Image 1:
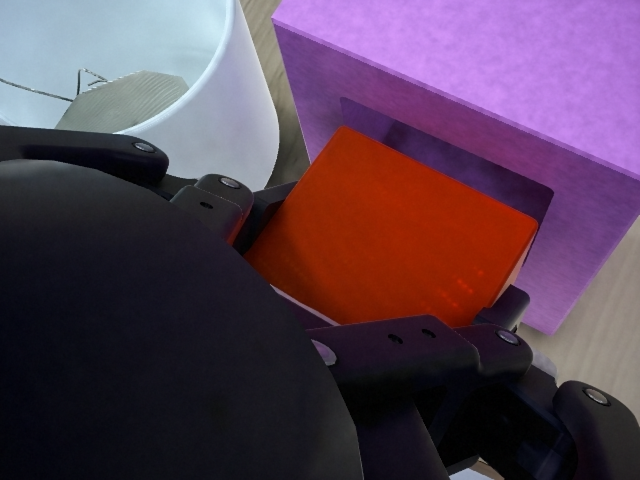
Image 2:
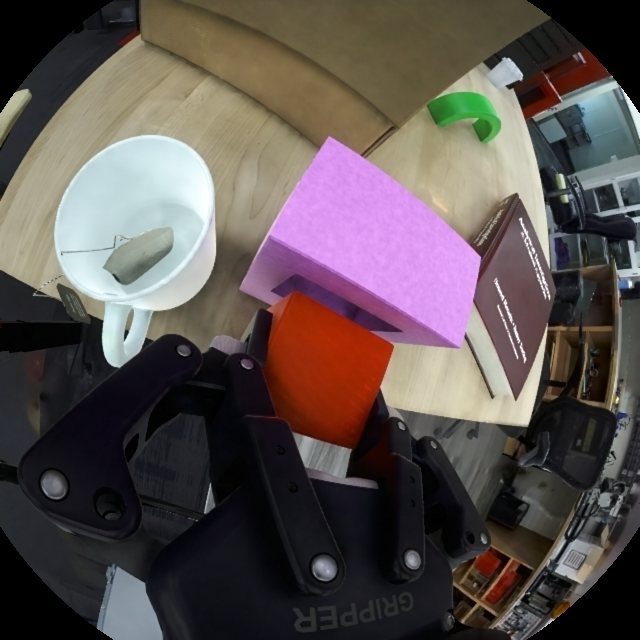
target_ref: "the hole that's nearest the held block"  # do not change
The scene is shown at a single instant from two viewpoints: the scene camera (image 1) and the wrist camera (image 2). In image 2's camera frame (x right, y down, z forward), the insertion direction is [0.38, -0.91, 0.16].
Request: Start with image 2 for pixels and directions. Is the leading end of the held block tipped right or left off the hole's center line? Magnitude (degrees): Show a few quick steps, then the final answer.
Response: Leading end at (324, 324)
30 mm back along its center line: (301, 380)
If it were straight, that would be at (301, 380)
The difference has a component of 0.4 px right
At about 2.08 px/mm, that's 0.4 / 2.08 = 0.2 mm
Its rear end leans asin(0.2 / 30) = 0° that way
So: 0°
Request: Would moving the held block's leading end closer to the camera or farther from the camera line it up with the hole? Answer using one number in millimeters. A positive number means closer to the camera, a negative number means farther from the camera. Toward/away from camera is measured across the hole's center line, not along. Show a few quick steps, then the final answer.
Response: Image 2: leading end at (324, 324), hole at (329, 308)
Image 1: leading end at (430, 218), hole at (438, 189)
Let g be the gap along the axis, d the offset away from image 2's camera, and s the offset to the right in image 2
s ≈ 0.7 mm
In image 2 it looks 7.8 mm out along the axis: 0.98 g + 0.21 d = 7.8
In image 1 it looks 1.9 mm across the axis (right is positive): 0.51 d + 0.86 s = 1.9
Solving: g = 7.4 mm, d = 2.5 mm
So: 2.5
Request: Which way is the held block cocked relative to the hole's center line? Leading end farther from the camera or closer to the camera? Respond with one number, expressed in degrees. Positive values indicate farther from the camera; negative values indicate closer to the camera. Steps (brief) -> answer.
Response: If it were straight, the held block would be seen about 81° from end-on
It's seen about 75° from end-on
Its rear end leans 81 - 75 = 6° closer to the camera, so its leading end points farther from the camera
So: 6
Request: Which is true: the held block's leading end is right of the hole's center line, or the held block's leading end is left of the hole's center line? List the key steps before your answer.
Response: Leading end at (324, 324), hole at (329, 308)
Gap along the axis ≈ 7.4 mm
Pushed straight in, it lands at (330, 310)
Its miss has a component of 1.4 px right
Scale that way ≈ 2.02 px/mm
Offset = 1.4 / 2.02 = 0.7 mm
So: Right
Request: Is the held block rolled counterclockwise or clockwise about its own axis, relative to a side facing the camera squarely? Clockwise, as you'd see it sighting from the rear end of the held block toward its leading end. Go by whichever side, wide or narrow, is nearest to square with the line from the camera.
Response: Clockwise
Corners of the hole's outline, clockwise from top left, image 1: (339, 93), (555, 190), (522, 268), (354, 188)
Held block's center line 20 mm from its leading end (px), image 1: (392, 279)
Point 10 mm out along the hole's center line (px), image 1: (421, 220)
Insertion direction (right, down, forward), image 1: [0.50, -0.83, 0.25]
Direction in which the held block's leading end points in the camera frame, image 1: [0.54, -0.77, 0.34]
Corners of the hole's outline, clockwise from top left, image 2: (269, 290), (296, 273), (404, 332), (348, 329)
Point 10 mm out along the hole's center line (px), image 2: (321, 327)
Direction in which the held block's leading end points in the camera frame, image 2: [0.37, -0.89, 0.27]
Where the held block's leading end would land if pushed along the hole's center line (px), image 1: (444, 195)
